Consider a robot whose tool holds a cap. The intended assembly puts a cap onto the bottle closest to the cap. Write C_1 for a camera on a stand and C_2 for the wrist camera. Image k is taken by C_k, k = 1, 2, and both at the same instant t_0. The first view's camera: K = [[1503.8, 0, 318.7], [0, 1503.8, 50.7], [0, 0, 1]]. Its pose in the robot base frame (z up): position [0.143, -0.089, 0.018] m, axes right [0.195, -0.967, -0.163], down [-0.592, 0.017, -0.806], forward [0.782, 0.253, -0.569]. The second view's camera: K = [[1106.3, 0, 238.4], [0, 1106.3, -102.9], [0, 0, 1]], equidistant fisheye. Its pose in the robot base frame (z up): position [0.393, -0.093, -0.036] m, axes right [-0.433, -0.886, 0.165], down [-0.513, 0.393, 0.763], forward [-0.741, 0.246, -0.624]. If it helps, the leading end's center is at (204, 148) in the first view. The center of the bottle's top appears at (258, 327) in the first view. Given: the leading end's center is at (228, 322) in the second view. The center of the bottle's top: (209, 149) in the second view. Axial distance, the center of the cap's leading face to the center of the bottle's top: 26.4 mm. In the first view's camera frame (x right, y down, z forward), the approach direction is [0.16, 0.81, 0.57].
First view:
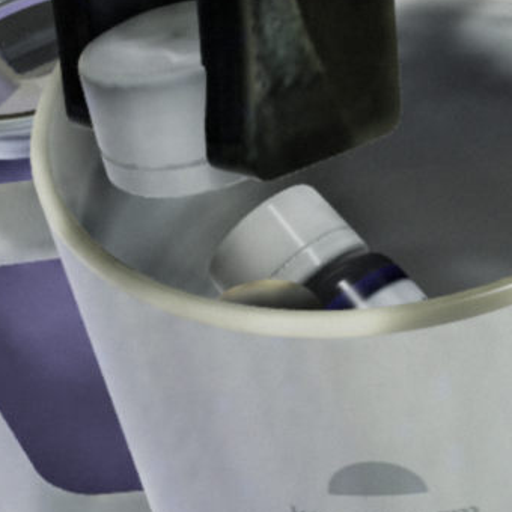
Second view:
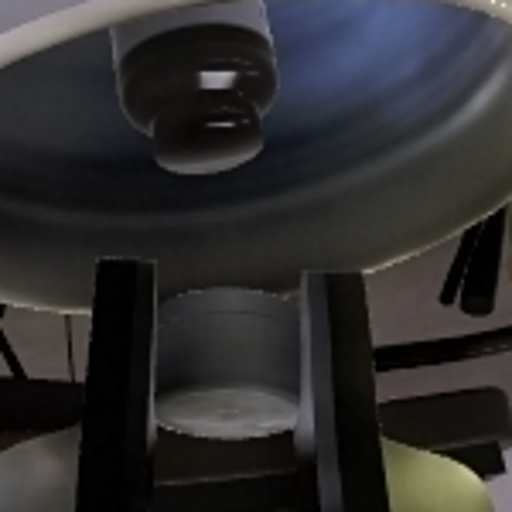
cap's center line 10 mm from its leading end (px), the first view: (181, 65)
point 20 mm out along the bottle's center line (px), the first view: (224, 199)
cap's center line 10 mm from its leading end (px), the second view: (228, 390)
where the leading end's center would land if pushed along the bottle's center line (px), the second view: (199, 149)
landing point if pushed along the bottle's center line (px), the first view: (250, 321)

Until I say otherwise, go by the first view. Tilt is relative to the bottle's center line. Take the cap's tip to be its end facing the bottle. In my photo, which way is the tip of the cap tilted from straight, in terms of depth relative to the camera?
Toward the camera

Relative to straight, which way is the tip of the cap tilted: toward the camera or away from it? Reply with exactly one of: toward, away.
toward

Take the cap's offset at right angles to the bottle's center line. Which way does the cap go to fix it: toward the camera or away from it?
Toward the camera, 1.4 mm.

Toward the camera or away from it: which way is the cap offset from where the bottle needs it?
Away

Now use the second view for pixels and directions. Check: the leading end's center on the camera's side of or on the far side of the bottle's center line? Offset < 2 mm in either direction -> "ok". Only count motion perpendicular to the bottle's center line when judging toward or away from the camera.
ok

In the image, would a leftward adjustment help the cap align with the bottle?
No

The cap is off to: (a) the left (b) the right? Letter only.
a
